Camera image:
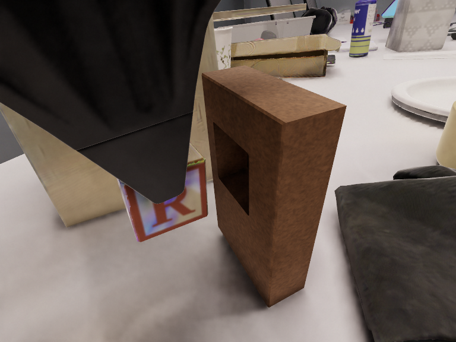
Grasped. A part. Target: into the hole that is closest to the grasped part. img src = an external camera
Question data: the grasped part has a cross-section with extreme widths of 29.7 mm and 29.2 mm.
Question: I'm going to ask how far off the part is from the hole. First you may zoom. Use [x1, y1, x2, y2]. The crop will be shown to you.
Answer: [70, 90, 260, 280]
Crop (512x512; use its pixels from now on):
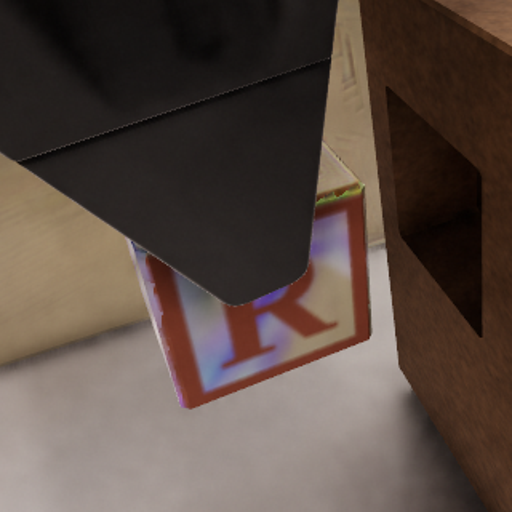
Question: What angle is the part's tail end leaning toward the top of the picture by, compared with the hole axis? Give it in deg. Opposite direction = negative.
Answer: 1
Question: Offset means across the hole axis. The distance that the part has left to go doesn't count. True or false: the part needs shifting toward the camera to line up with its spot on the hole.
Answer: True
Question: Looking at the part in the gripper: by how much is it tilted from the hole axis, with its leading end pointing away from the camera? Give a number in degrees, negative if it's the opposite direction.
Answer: 5
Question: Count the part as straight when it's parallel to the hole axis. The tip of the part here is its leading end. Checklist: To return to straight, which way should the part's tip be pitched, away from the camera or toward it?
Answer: The tip should be pitched 5° toward the camera.
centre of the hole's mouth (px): (432, 209)
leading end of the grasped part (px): (332, 218)
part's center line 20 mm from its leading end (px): (208, 255)
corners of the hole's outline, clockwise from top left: (385, 83), (481, 172), (482, 340), (399, 234)
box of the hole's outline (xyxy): [385, 83, 482, 340]
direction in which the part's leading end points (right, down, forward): [0.87, -0.27, 0.41]
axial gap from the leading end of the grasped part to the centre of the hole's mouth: 16.2 mm
